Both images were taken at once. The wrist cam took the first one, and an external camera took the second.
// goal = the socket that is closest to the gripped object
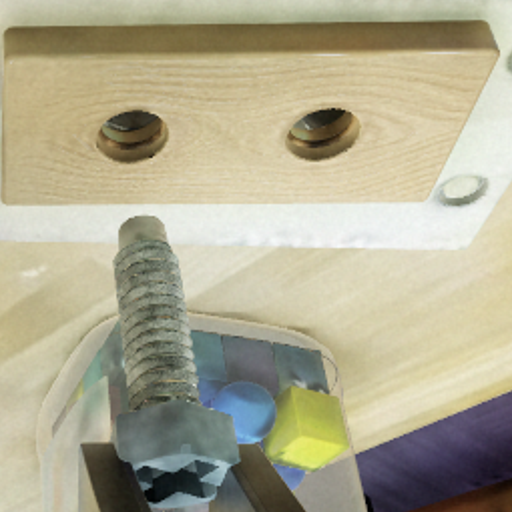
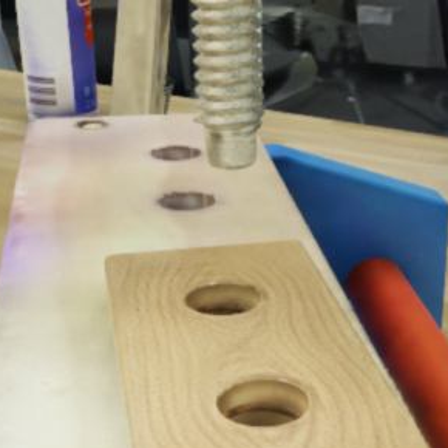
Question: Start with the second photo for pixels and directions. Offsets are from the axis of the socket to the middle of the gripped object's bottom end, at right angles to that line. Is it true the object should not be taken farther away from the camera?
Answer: Yes

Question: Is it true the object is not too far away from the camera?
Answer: No

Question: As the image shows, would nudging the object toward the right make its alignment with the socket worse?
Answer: Yes

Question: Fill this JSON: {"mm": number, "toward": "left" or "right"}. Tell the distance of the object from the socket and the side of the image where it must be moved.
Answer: {"mm": 2, "toward": "left"}

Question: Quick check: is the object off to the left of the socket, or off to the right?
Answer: It's off to the right.
